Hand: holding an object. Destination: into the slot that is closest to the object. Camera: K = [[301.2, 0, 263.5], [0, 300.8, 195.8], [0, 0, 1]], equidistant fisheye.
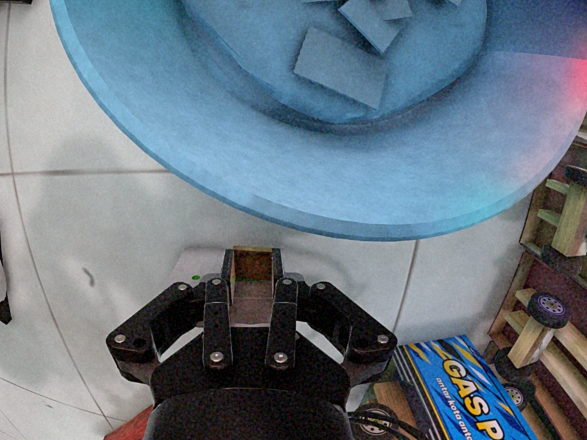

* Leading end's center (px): [253, 277]
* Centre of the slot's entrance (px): [254, 278]
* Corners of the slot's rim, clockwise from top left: [234, 276], [274, 276], [274, 280], [234, 280]
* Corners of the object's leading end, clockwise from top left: [235, 273], [273, 276], [273, 280], [233, 278]
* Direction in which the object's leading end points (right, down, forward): [0.00, 0.93, 0.36]
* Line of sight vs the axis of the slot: 57°
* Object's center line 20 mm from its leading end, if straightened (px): [253, 252]
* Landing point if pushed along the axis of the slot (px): [253, 278]
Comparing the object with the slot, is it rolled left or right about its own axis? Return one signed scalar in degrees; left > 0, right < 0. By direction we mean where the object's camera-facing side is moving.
6
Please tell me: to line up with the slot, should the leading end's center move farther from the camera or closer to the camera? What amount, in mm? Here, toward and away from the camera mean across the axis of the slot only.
0.0 mm
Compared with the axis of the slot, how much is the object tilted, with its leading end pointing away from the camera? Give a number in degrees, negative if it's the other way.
4
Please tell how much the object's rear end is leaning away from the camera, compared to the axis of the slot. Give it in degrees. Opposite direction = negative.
-4
